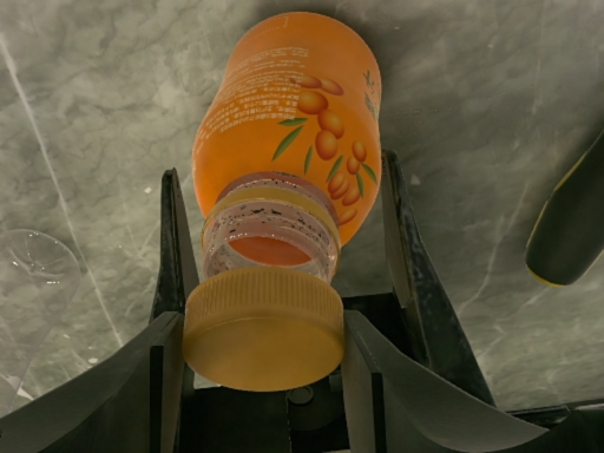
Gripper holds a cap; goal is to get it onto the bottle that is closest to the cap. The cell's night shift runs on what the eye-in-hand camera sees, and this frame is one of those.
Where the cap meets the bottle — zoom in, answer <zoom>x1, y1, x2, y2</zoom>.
<zoom>130, 160, 360, 390</zoom>
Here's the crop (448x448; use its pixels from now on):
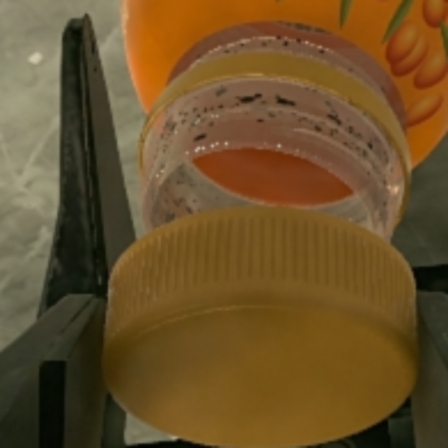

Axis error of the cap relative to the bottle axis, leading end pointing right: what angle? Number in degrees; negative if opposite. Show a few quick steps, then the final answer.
Leading end at [263, 296]
10 mm back along its center line: [261, 364]
If it were straight, that would be at [251, 358]
The difference has a component of 11.5 px right
At about 7.92 px/mm, that's 11.5 / 7.92 = 1.5 mm
Its tail end leans asin(1.5 / 10) = 9° that way, so its leading end points left
=> -9

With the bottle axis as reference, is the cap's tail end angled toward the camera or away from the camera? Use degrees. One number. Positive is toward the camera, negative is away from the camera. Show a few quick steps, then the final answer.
If it were straight, the cap would be seen about 51° from end-on
It's seen about 58° from end-on
Its tail end leans 58 - 51 = 7° away from the camera, so its leading end points toward the camera
=> -7

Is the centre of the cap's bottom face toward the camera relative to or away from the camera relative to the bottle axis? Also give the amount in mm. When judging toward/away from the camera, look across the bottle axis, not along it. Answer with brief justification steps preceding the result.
Leading end at [263, 296], bottle at [262, 231]
Gap along the axis ≈ 11.2 mm
Pushed straight on, it lands at [274, 235]
Its miss has a component of 1.2 px away from the camera
Scale that way ≈ 4.82 px/mm
Offset = 1.2 / 4.82 = 0.2 mm
=> away, 0.2 mm

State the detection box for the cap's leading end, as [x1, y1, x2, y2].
[108, 204, 414, 371]

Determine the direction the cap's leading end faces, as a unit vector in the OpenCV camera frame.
[-0.03, -0.75, 0.66]
